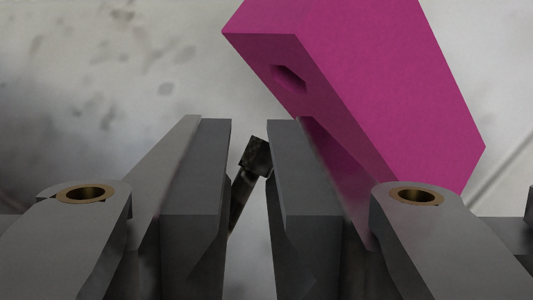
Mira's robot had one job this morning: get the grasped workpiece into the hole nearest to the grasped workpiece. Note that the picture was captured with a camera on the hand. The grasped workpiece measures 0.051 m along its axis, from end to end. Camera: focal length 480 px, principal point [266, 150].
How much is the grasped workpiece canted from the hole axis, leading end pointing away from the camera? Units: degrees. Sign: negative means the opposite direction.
-14
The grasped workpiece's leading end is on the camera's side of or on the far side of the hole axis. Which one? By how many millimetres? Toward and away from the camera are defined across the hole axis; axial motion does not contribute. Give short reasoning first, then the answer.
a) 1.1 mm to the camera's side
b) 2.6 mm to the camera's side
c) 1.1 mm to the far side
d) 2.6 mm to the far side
Leading end at [267, 141], hole at [288, 79]
Gap along the axis ≈ 16.3 mm
Pushed straight in, it lands at [300, 93]
Its miss has a component of 3.9 px away from the camera
Scale that way ≈ 1.51 px/mm
Offset = 3.9 / 1.51 = 2.6 mm
So: d
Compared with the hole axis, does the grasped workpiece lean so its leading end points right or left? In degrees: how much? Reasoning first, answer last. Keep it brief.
Leading end at [267, 141]
20 mm back along its center line: [234, 212]
If it were straight, that would be at [223, 206]
The difference has a component of 12.6 px right
At about 3.98 px/mm, that's 12.6 / 3.98 = 3.2 mm
Its back end leans asin(3.2 / 20) = 9° that way, so its leading end points left
So: 9° left
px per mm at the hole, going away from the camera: 1.5
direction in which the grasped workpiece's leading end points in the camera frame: [0.43, -0.90, 0.01]
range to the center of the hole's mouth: 12.7 cm
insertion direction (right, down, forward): [0.54, -0.80, 0.26]
